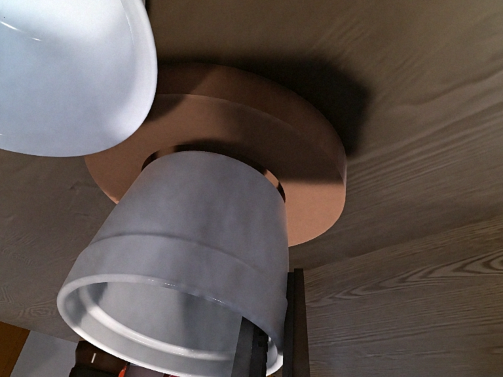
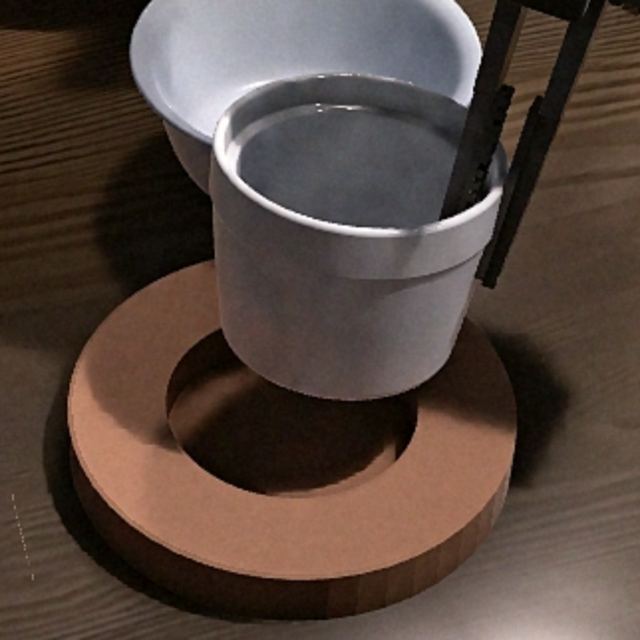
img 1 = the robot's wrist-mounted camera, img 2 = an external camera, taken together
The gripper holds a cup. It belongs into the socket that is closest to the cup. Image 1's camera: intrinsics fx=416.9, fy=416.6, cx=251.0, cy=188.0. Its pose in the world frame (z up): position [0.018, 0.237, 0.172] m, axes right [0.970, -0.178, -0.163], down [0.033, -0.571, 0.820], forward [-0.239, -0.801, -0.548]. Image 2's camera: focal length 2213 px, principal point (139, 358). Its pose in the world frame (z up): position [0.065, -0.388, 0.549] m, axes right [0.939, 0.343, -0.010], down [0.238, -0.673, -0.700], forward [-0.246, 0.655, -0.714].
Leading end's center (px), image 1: (212, 203)
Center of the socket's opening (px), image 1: (212, 191)
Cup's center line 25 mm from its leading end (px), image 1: (198, 247)
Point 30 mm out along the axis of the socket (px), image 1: (199, 242)
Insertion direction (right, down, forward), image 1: [0.16, -0.82, 0.55]
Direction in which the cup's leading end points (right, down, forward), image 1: [0.17, -0.73, 0.66]
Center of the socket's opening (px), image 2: (291, 402)
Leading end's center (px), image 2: (336, 330)
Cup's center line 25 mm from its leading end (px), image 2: (345, 264)
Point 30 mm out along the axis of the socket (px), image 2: (295, 332)
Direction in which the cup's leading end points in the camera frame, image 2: [-0.05, 0.79, 0.62]
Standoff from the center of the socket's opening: 18 mm
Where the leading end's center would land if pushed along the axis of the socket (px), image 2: (332, 371)
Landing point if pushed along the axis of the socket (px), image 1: (220, 173)
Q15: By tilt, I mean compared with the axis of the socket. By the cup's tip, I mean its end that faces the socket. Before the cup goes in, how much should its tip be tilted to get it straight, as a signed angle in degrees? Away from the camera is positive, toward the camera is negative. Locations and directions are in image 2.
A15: +8°
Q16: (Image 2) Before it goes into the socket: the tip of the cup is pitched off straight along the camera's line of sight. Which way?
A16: Toward the lens
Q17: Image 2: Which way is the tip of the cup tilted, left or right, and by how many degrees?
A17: Left, 3 degrees
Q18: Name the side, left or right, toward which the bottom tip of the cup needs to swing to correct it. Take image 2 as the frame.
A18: right
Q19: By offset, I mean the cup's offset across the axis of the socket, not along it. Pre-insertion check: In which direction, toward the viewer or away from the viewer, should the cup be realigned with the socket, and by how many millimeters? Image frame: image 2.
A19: Toward the viewer, 14 mm
